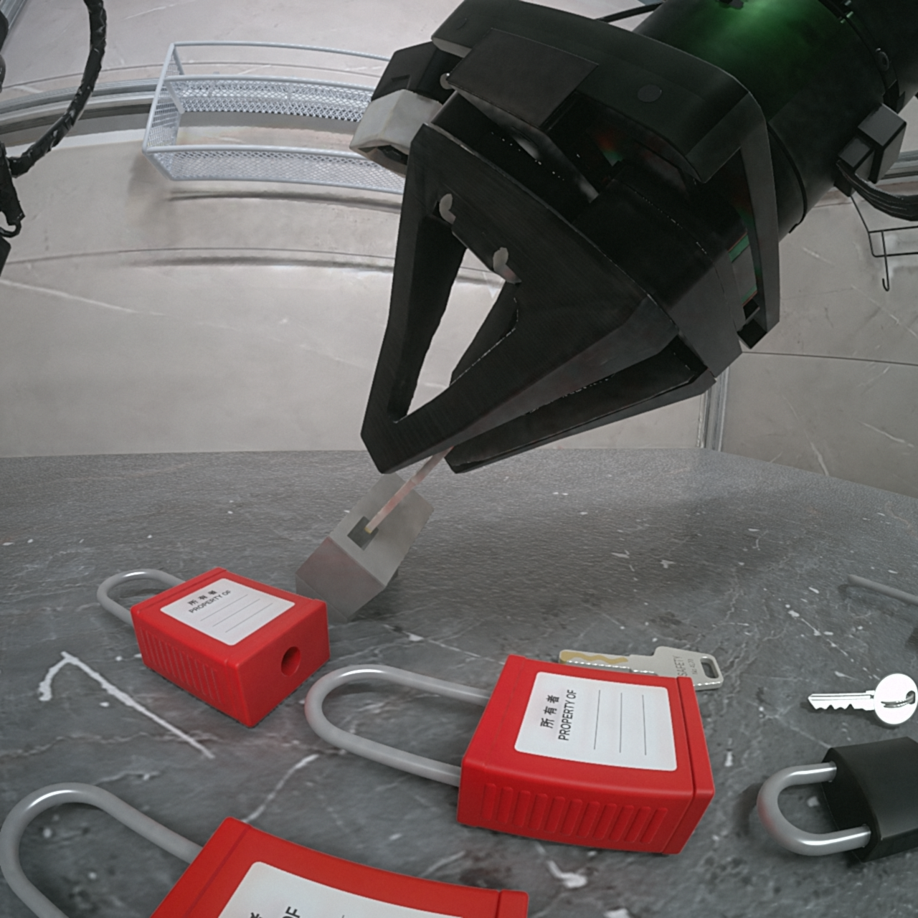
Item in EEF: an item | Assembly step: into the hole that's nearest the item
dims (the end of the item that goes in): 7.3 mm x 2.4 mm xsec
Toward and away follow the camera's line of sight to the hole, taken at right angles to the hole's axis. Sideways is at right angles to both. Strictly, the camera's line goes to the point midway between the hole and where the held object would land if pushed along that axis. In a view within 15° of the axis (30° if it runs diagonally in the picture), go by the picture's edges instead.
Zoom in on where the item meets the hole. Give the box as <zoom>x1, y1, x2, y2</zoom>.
<zoom>310, 460, 440, 590</zoom>
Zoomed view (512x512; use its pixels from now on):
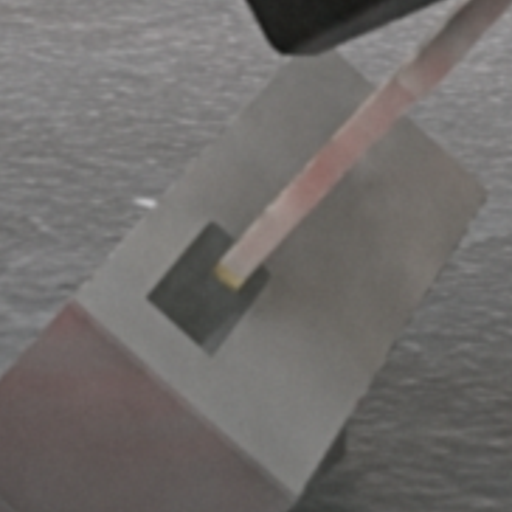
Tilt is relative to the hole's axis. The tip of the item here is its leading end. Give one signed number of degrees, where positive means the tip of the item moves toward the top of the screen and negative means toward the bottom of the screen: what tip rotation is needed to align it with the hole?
2
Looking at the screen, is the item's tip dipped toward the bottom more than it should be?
Yes
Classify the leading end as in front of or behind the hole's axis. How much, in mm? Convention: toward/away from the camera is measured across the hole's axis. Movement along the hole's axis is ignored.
2 mm behind
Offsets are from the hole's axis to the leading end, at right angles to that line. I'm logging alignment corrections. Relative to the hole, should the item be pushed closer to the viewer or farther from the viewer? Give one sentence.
It should be pushed closer to the viewer.
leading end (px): (233, 268)
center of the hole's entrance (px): (211, 286)
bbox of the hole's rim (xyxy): [144, 218, 274, 357]
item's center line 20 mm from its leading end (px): (366, 125)
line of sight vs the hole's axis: 45°
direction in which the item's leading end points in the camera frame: [-0.61, 0.62, 0.49]
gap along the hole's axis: 1 mm
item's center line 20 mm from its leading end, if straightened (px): (369, 132)
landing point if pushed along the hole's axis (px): (225, 276)
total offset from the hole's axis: 2 mm
